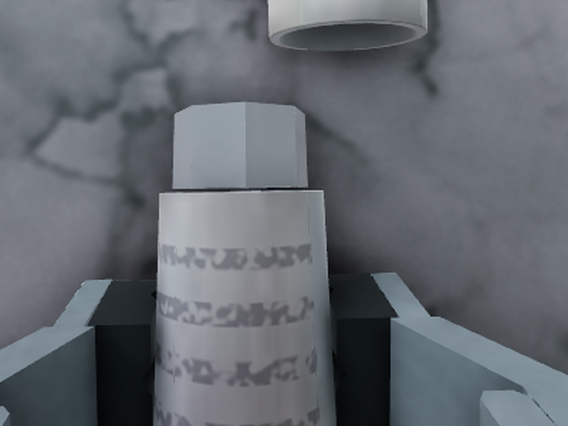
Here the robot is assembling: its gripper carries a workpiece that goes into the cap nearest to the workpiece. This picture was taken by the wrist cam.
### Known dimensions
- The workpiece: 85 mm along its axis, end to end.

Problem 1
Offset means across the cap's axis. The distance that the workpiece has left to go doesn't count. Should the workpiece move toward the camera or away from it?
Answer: away

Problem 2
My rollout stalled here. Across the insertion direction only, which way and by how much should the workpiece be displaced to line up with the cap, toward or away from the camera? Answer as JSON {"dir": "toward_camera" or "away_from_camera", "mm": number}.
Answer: {"dir": "away_from_camera", "mm": 3.1}

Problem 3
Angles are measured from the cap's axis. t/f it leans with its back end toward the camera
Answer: true

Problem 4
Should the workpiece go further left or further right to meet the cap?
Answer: right
